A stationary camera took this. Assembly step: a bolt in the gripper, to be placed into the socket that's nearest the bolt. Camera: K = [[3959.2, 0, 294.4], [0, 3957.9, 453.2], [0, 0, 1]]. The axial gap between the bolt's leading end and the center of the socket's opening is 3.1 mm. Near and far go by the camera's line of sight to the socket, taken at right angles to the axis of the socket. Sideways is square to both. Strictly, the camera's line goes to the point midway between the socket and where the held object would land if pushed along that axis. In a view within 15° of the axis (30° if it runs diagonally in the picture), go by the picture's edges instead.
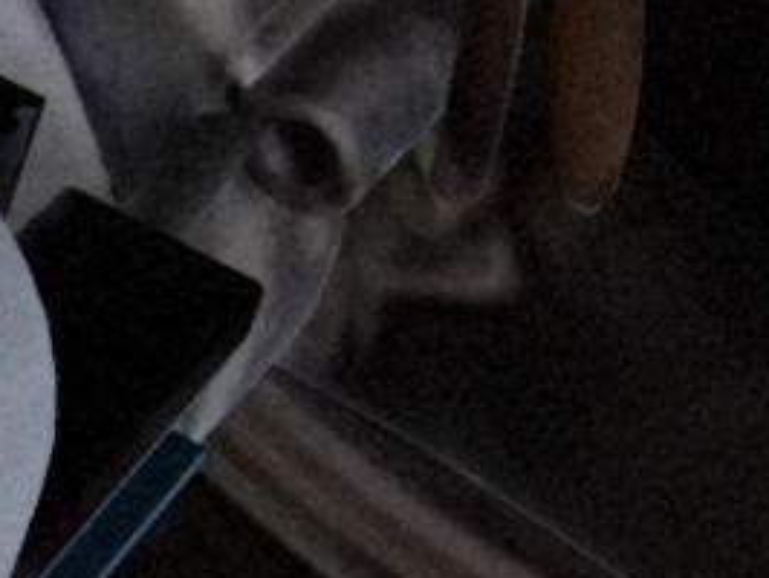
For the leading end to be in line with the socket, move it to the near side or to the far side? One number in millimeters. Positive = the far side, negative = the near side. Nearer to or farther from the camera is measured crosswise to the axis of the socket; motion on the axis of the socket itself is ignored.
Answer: -1.8
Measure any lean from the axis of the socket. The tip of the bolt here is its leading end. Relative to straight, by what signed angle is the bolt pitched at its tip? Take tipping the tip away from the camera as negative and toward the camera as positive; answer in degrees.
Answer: -16°
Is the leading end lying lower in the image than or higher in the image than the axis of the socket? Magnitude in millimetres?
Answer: Higher, 5.9 mm
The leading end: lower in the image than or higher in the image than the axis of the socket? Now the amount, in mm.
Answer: Higher, 5.9 mm
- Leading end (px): (221, 136)
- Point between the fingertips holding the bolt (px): (119, 357)
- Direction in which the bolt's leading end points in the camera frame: [0.34, -0.50, 0.80]
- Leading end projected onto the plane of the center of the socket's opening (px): (239, 118)
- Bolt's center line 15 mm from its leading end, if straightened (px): (131, 225)
